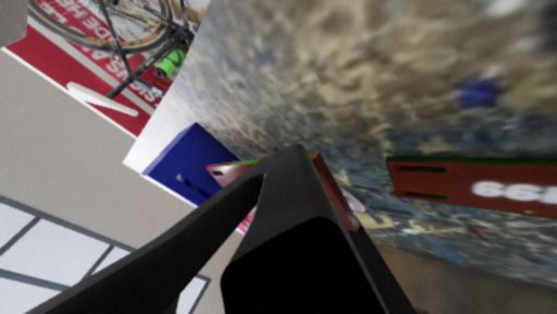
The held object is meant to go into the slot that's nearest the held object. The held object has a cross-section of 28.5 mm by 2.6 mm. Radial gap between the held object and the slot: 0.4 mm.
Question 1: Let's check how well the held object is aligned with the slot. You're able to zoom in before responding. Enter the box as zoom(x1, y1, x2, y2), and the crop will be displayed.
zoom(100, 34, 380, 314)
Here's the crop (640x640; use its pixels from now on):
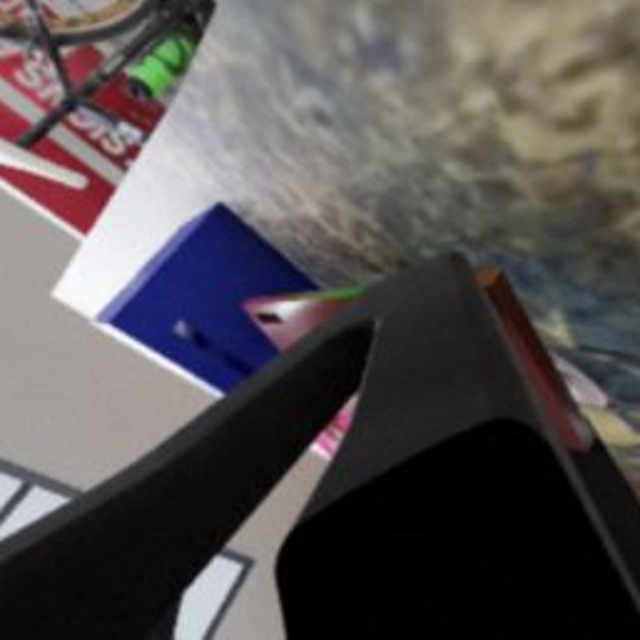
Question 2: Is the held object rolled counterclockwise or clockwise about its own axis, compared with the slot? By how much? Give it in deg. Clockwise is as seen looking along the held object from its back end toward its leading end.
Clockwise, 13 degrees
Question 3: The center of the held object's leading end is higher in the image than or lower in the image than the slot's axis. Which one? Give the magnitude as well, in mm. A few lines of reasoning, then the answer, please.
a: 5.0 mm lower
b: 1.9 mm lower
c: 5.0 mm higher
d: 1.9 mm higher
Leading end at [280, 343], slot at [217, 351]
Gap along the axis ≈ 33.4 mm
Pushed straight in, it lands at [236, 338]
Its miss has a component of 16.1 px up in the image
Scale that way ≈ 3.21 px/mm
Offset = 16.1 / 3.21 = 5.0 mm
Final answer: c
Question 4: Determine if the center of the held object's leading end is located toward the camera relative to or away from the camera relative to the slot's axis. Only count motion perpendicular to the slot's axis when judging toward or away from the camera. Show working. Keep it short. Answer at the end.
Leading end at [280, 343], slot at [217, 351]
Gap along the axis ≈ 33.4 mm
Pushed straight in, it lands at [236, 338]
Its miss has a component of 15.6 px away from the camera
Scale that way ≈ 3.2 px/mm
Offset = 15.6 / 3.2 = 4.9 mm
Final answer: Away
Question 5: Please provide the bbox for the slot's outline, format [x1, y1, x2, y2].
[172, 320, 257, 379]
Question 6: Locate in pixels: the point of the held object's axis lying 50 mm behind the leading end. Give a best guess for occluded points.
[395, 355]
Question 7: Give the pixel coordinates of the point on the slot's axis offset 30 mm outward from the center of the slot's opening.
[253, 358]
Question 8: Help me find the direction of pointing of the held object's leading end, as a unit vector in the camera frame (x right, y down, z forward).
[-0.63, 0.07, 0.77]
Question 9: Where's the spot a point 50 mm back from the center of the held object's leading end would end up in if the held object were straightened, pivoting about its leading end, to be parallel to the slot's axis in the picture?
[401, 356]
